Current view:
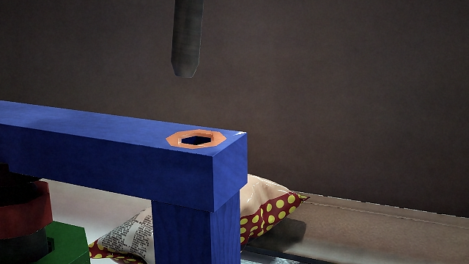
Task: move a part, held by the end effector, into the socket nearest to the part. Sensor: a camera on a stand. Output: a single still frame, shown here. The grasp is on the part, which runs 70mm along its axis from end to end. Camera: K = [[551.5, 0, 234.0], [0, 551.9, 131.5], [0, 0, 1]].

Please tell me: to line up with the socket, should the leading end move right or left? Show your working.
Leading end at (183, 76), socket at (196, 138)
Gap along the axis ≈ 26.1 mm
Pushed straight in, it lands at (186, 145)
Its miss has a component of 9.5 px left
Scale that way ≈ 2.65 px/mm
Offset = 9.5 / 2.65 = 3.6 mm
So: Right

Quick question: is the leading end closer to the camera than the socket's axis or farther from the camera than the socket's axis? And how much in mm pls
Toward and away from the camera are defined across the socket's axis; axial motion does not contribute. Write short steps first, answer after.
Leading end at (183, 76), socket at (196, 138)
Gap along the axis ≈ 26.1 mm
Pushed straight in, it lands at (186, 145)
Its miss has a component of 6.1 px closer to the camera
Scale that way ≈ 0.84 px/mm
Offset = 6.1 / 0.84 = 7.3 mm
So: 7.3 mm closer

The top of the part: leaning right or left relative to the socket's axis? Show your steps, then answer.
Leading end at (183, 76)
20 mm back along its center line: (188, 19)
If it were straight, that would be at (181, 19)
The difference has a component of 6.6 px right
At about 2.88 px/mm, that's 6.6 / 2.88 = 2.3 mm
Its top leans asin(2.3 / 20) = 7° that way, so its leading end points left
So: Right
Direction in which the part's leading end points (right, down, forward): [-0.10, 0.97, 0.23]
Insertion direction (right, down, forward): [0.01, 0.95, 0.31]
